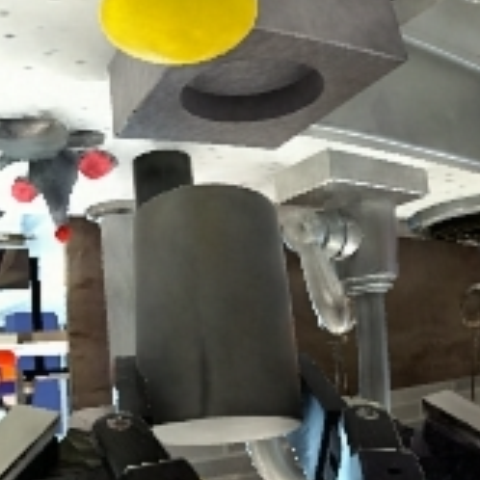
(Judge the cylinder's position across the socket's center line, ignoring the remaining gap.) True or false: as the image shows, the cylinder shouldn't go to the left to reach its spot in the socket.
True
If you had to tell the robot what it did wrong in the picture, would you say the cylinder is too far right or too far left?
I'd say it's too far left.
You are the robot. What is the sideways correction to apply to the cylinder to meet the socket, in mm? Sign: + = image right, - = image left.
+19.4 mm
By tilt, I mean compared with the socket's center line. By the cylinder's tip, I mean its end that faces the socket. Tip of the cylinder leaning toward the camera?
No
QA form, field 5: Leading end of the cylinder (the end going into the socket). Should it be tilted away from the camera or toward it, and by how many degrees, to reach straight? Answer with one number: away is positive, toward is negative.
-15°
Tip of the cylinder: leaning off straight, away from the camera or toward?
Away
